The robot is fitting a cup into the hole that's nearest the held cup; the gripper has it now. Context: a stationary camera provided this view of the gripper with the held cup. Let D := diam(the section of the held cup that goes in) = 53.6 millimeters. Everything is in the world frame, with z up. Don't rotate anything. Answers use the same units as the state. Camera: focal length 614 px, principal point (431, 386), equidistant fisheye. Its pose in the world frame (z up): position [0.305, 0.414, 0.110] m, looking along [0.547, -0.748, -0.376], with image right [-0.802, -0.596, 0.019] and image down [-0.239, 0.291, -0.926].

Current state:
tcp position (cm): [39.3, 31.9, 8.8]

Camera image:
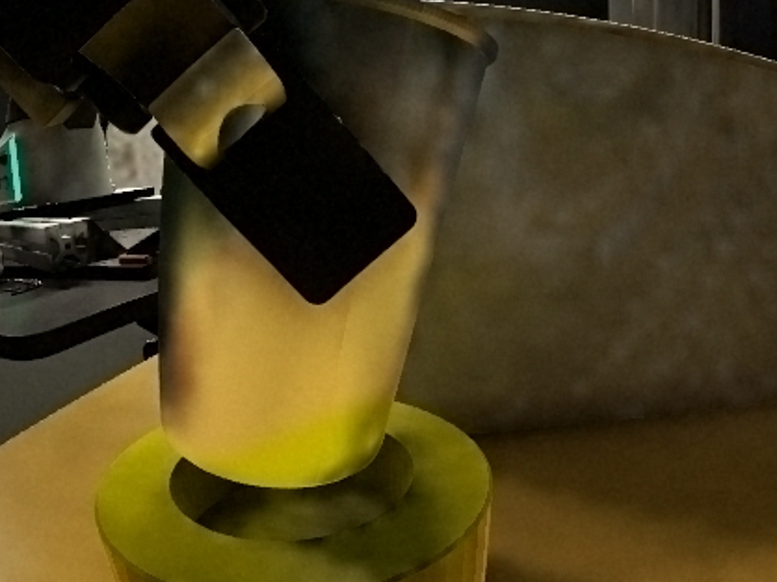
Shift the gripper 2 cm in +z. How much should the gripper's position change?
[0.0, 0.0, 2.0]

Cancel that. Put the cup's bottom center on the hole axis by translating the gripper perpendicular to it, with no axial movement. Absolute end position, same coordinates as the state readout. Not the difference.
[38.5, 32.0, 8.8]
